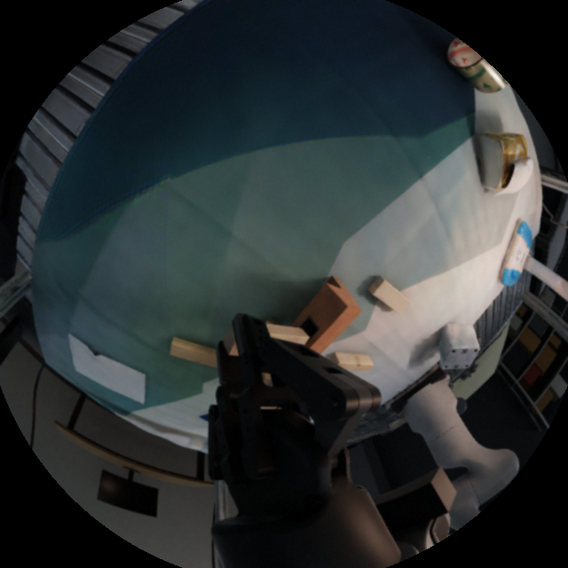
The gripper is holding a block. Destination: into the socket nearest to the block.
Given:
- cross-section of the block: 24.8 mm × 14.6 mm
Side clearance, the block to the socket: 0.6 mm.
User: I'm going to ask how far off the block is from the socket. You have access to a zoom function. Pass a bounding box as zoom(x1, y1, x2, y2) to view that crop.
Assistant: zoom(210, 270, 340, 400)
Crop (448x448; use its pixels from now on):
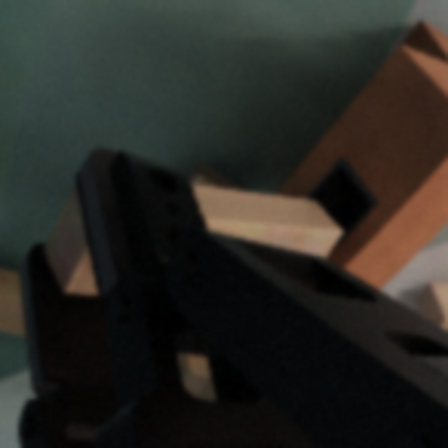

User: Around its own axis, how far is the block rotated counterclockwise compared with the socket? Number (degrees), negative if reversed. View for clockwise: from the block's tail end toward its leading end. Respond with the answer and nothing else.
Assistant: 9

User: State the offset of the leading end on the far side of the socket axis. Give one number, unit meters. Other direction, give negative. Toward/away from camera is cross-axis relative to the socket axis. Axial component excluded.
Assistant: 0.0038

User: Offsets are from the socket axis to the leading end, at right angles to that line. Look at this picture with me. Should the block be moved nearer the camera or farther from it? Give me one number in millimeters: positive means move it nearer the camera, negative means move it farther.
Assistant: +3.8 mm

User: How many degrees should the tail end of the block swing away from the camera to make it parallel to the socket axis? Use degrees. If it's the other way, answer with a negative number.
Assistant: -3

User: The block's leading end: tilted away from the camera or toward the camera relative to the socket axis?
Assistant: toward

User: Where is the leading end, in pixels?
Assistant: (306, 248)

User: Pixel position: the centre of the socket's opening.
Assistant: (327, 215)

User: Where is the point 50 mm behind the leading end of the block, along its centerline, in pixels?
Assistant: (165, 239)

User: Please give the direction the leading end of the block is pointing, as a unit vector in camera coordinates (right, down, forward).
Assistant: [0.71, 0.23, 0.66]

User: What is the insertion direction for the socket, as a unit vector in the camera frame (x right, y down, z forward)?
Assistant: [0.68, 0.20, 0.70]

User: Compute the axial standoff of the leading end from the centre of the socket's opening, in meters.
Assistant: 0.0042 m

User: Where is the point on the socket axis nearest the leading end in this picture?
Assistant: (318, 215)

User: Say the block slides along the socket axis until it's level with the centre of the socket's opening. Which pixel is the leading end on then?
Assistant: (316, 248)

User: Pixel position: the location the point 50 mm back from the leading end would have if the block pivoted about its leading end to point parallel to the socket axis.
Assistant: (170, 249)
